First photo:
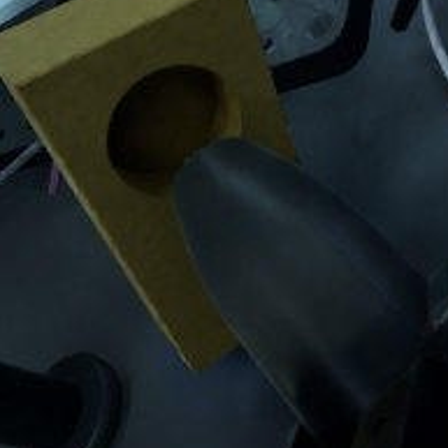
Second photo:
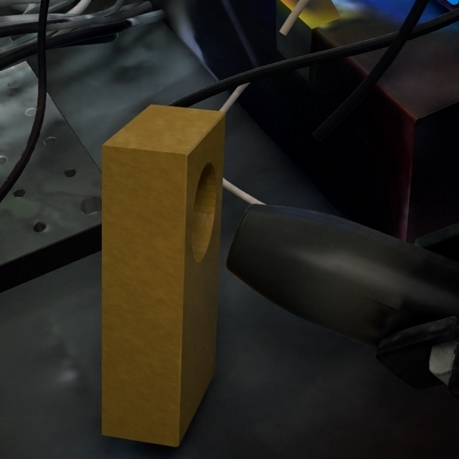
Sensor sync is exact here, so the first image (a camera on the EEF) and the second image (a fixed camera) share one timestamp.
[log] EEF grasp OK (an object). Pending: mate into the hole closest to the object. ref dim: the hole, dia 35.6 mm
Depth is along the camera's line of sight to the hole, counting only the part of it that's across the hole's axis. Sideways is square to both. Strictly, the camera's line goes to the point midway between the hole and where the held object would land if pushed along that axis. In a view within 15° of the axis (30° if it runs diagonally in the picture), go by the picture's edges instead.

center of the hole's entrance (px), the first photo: (178, 133)
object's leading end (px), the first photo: (214, 174)
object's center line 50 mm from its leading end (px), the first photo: (338, 317)
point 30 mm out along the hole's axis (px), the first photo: (236, 186)
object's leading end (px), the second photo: (236, 235)
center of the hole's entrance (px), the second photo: (204, 212)
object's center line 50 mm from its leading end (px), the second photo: (369, 286)
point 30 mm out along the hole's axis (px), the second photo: (287, 222)
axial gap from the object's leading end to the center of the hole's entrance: 0.0119 m
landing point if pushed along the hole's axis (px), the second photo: (204, 231)
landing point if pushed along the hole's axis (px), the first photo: (192, 154)
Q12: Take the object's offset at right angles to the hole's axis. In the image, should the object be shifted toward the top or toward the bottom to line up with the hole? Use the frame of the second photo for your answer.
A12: Toward the top
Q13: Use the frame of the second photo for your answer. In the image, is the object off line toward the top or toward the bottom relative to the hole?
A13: Toward the bottom
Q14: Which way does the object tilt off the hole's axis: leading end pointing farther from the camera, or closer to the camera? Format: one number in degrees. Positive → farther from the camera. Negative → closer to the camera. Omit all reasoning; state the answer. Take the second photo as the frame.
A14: -6
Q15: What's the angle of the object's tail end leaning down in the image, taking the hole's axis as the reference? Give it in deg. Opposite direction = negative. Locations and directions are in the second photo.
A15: 14
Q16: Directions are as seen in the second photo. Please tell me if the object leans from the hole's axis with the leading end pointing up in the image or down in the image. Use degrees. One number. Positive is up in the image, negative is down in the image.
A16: 14
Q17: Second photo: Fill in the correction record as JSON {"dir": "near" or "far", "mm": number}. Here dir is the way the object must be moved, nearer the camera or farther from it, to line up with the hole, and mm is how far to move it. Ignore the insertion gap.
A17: {"dir": "near", "mm": 3.9}
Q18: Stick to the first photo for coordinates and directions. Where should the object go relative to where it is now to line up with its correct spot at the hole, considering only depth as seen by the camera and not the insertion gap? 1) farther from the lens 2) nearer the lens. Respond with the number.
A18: 2
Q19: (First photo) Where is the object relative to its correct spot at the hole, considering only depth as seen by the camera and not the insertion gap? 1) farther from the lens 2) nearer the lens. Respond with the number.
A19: 1
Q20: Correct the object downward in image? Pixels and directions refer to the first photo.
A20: No
